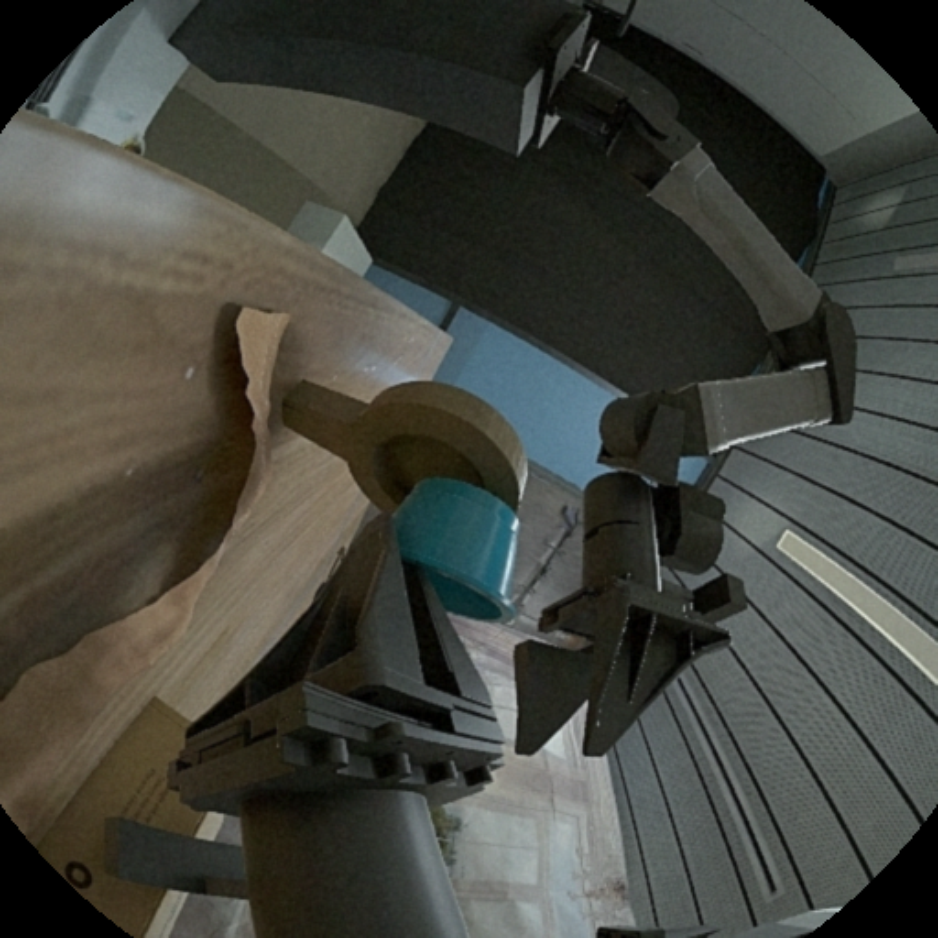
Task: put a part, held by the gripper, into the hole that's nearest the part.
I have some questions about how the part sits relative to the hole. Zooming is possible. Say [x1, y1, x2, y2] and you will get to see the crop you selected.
[300, 300, 650, 650]
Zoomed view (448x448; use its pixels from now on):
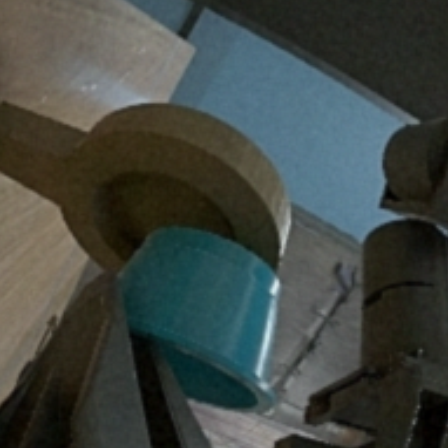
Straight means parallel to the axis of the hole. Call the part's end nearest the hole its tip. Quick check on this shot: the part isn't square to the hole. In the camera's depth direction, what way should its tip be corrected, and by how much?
Away from the camera, 13.1°
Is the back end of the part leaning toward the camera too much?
No
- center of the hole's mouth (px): (162, 233)
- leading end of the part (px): (211, 270)
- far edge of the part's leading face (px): (197, 293)
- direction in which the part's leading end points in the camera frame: [0.34, -0.79, 0.51]
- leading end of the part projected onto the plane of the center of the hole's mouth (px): (217, 254)
